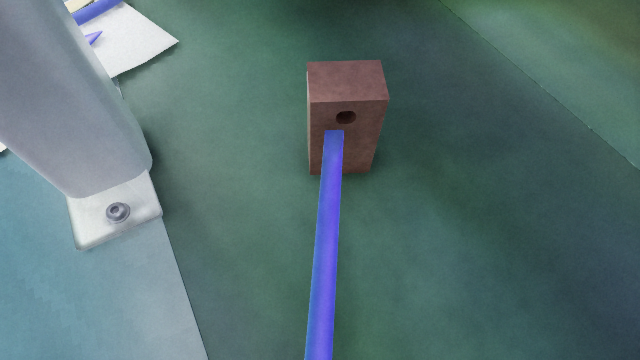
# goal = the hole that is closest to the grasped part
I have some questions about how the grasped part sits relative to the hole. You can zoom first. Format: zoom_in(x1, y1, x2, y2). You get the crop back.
zoom_in(270, 100, 370, 200)
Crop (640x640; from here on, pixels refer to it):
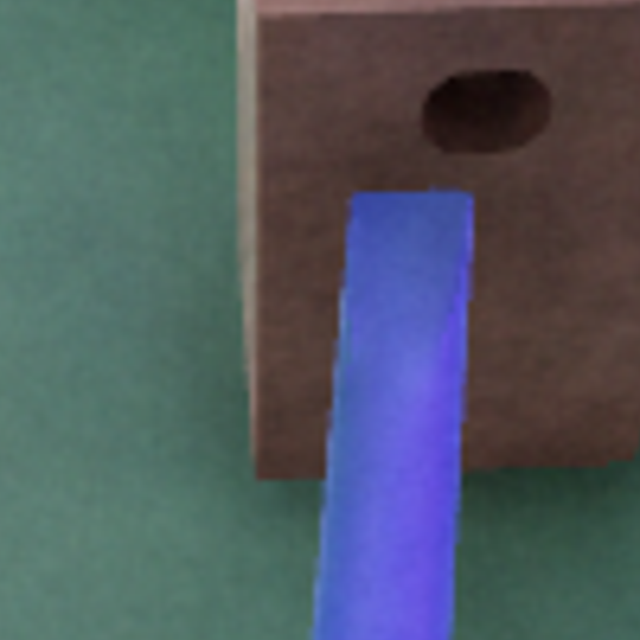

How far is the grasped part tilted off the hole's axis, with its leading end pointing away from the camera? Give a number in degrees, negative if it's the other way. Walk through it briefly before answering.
If it were straight, the grasped part would be seen about 51° from end-on
It's seen about 50° from end-on
Its rear end leans 51 - 50 = 1° closer to the camera, so its leading end points farther from the camera
So: 1

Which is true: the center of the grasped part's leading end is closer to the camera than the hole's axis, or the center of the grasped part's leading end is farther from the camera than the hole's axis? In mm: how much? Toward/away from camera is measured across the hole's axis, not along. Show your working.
Leading end at [412, 194], hole at [486, 113]
Gap along the axis ≈ 7.0 mm
Pushed straight in, it lands at [402, 116]
Its miss has a component of 9.7 px closer to the camera
Scale that way ≈ 9.46 px/mm
Offset = 9.7 / 9.46 = 1.0 mm
So: closer, 1.0 mm

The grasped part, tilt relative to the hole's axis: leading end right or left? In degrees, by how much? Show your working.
Leading end at [412, 194]
30 mm back along its center line: [385, 574]
If it were straight, that would be at [458, 576]
The difference has a component of 71.9 px left
At about 16.34 px/mm, that's 71.9 / 16.34 = 4.4 mm
Its rear end leans asin(4.4 / 30) = 8° that way, so its leading end points right
So: right, 8 degrees

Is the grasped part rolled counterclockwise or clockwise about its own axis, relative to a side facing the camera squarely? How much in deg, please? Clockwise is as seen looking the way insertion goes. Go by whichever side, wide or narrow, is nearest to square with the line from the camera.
counterclockwise, 7 degrees

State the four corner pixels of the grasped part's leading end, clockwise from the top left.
[350, 188], [473, 187], [473, 199], [352, 200]

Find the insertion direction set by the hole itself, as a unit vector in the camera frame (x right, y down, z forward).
[-0.07, -0.86, 0.51]

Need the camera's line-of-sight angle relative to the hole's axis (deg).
49 degrees

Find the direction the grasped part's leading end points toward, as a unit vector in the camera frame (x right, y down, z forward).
[0.08, -0.85, 0.52]

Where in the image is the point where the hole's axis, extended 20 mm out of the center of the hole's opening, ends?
[520, 346]
